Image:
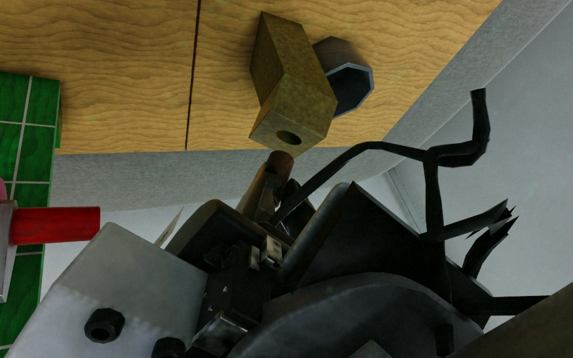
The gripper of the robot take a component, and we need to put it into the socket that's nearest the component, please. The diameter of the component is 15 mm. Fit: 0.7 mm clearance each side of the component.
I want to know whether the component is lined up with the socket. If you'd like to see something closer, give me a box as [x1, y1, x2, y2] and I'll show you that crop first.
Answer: [220, 110, 320, 210]
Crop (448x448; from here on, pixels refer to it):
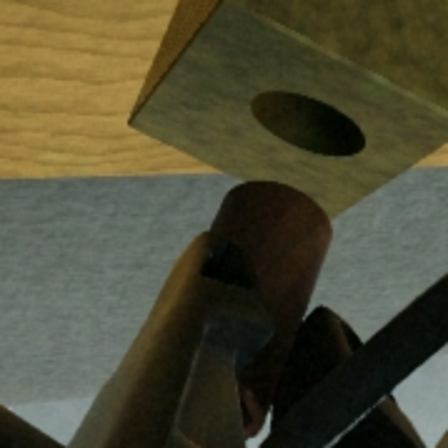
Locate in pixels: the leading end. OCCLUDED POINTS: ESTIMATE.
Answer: (277, 222)
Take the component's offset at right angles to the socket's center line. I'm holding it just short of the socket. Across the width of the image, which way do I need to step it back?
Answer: To the left.
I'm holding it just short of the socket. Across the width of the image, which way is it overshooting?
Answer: To the right.
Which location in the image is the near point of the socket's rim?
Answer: (317, 100)
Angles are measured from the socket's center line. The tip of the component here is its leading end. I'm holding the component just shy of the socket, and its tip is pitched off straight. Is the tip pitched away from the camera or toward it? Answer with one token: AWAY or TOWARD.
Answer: AWAY
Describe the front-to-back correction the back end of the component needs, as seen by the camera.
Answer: Leaning away from the camera
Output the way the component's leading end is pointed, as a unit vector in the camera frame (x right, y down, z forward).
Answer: [0.28, -0.74, 0.61]
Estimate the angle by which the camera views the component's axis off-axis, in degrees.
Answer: 49
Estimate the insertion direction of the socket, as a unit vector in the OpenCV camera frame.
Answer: [0.33, -0.90, 0.30]
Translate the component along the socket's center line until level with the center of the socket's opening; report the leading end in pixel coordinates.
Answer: (319, 111)
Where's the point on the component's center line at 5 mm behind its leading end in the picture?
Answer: (265, 250)
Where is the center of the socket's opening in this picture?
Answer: (307, 124)
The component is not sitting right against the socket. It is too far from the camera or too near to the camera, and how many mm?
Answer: Too near to the camera, by 5.4 mm.
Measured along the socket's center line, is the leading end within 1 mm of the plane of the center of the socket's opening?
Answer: No
